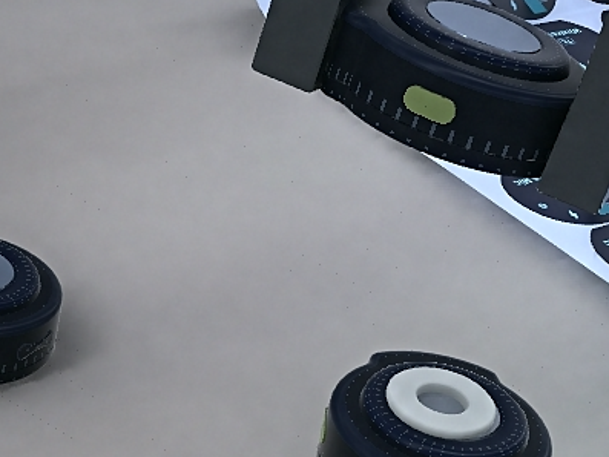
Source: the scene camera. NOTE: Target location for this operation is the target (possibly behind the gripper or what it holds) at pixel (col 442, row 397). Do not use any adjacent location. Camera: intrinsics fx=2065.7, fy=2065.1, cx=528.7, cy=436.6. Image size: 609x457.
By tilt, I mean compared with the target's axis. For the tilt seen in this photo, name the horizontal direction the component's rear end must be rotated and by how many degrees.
Left, 4°
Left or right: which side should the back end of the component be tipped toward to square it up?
Left
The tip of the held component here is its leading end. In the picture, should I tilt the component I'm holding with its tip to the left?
No
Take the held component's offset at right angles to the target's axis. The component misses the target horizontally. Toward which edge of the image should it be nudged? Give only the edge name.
right
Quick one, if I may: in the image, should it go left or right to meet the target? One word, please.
right
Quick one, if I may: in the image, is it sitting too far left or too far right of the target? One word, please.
left
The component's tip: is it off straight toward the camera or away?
Toward, by 7°.
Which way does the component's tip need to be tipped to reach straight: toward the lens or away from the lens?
Away from the lens, by 7°.
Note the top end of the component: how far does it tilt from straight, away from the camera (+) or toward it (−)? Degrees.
7°
